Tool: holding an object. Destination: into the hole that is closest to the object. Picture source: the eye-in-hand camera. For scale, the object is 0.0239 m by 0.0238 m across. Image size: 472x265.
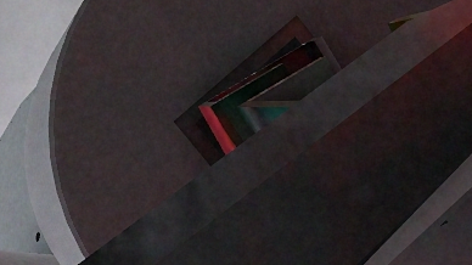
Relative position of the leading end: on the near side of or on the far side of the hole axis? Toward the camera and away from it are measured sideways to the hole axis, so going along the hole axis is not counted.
Near side

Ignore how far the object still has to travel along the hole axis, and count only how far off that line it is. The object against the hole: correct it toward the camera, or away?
away

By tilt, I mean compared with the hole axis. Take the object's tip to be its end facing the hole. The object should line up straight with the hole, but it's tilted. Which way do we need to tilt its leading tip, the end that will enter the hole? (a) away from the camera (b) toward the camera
b

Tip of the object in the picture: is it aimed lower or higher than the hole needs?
higher

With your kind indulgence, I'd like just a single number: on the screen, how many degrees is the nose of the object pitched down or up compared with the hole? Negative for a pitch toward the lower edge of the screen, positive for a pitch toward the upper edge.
+5°

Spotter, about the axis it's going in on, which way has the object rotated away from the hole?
Clockwise

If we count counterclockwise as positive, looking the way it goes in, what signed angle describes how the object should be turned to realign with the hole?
10°

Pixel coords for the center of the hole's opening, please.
(288, 132)

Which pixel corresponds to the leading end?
(287, 130)

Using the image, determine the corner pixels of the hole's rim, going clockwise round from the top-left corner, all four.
(195, 123), (295, 36), (378, 141), (281, 228)

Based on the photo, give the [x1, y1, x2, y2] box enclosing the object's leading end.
[198, 38, 375, 221]

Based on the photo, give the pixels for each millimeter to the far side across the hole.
5.2

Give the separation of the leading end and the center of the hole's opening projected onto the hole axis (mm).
4 mm

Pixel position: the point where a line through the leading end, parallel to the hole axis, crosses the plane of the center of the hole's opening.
(280, 132)

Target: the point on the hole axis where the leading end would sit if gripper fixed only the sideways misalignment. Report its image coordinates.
(296, 130)
